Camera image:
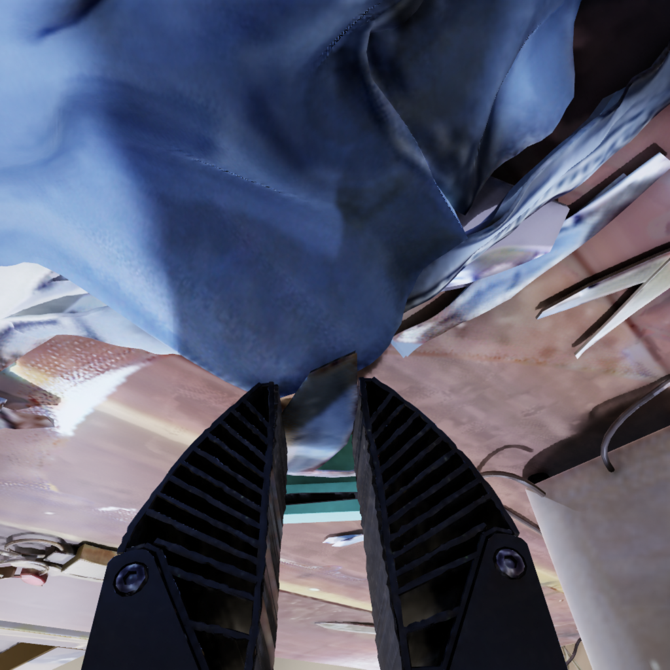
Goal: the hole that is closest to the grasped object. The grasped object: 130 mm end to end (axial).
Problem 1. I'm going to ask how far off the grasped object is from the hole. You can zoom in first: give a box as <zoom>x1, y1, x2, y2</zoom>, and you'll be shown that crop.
<zoom>200, 330, 460, 590</zoom>
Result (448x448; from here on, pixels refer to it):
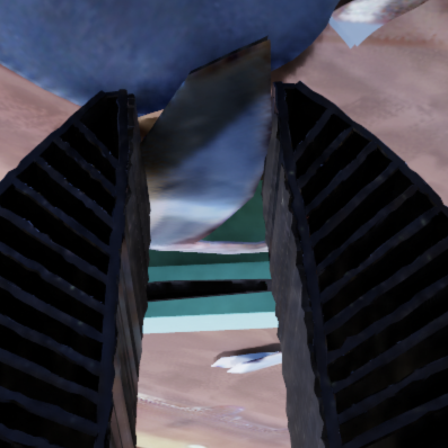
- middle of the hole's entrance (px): (184, 288)
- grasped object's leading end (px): (239, 251)
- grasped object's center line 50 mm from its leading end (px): (240, 207)
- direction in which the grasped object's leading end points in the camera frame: [0.01, 0.44, 0.90]
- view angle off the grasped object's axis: 10°
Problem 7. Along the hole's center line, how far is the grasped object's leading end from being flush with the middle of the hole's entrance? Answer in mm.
Can't tell exactly from nearly end-on: about 0 to 14 mm. A side view would settle it.
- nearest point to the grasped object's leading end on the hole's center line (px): (183, 287)
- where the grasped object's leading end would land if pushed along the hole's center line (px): (239, 252)
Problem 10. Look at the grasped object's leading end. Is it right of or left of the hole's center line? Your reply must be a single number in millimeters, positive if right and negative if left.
14
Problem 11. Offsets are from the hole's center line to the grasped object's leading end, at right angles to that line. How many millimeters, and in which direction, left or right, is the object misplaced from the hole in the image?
14 mm, right
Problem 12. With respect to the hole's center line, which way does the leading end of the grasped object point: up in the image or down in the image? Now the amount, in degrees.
up, 1°
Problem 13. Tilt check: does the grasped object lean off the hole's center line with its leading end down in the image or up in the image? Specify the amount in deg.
up, 1°
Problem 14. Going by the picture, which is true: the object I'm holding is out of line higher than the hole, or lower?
higher
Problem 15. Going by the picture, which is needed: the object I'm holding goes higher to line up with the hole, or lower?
lower
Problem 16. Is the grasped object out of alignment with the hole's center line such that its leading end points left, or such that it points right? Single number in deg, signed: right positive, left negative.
-1
